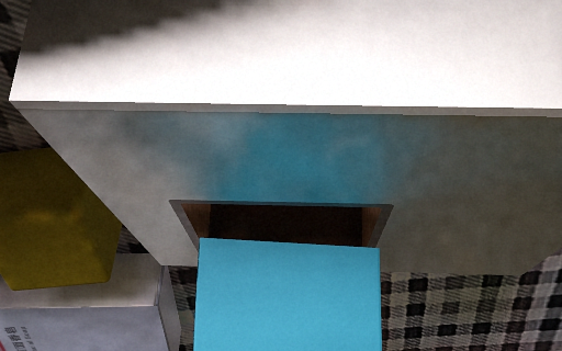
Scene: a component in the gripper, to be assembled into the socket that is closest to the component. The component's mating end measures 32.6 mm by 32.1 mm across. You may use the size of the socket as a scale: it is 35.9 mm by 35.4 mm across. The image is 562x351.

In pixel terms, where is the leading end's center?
x=280, y=254

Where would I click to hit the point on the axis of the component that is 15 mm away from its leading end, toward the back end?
x=277, y=332

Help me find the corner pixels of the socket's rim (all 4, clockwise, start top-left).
x=177, y=202, x=381, y=207, x=364, y=258, x=207, y=254

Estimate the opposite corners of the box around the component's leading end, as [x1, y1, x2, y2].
[196, 237, 380, 268]

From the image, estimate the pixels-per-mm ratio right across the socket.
5.0

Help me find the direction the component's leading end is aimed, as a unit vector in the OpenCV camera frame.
[0.03, -0.96, 0.27]

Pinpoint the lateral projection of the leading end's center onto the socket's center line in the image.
x=281, y=254

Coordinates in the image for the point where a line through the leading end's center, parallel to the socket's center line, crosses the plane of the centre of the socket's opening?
x=281, y=234

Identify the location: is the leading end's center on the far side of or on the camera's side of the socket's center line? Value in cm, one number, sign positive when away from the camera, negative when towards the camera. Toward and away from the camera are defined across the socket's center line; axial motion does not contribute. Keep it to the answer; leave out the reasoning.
0.0

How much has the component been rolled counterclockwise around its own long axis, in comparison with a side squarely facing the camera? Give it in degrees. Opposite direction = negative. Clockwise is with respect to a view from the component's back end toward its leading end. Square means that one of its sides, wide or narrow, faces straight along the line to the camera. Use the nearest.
-5.6

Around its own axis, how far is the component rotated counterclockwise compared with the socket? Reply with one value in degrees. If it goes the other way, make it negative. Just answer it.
-8.5

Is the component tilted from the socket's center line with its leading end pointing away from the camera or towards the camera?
Towards
